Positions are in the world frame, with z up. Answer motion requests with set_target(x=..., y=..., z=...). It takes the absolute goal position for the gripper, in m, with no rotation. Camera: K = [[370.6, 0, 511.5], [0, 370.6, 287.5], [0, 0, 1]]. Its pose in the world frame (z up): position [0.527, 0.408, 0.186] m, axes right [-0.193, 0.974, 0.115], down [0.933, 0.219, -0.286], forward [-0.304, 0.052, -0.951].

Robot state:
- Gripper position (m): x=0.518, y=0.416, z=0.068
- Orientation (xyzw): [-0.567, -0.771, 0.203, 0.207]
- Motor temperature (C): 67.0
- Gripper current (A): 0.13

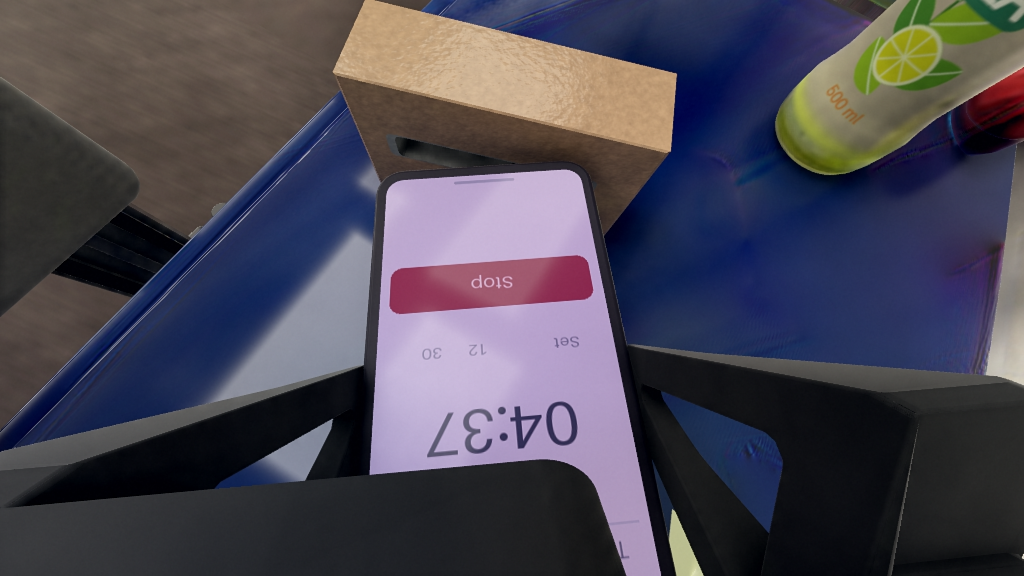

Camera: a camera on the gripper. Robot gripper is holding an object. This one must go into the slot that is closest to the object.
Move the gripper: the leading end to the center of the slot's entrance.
set_target(x=0.506, y=0.417, z=0.053)
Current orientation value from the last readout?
[-0.567, -0.771, 0.203, 0.207]
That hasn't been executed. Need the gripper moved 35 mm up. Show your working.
Now at x=0.518, y=0.416, z=0.068
Move by x=0.000, y=0.000, z=0.035
x: 0.518 + 0.000 = 0.518
y: 0.416 + 0.000 = 0.416
z: 0.068 + 0.035 = 0.103
Answer: set_target(x=0.518, y=0.416, z=0.103)
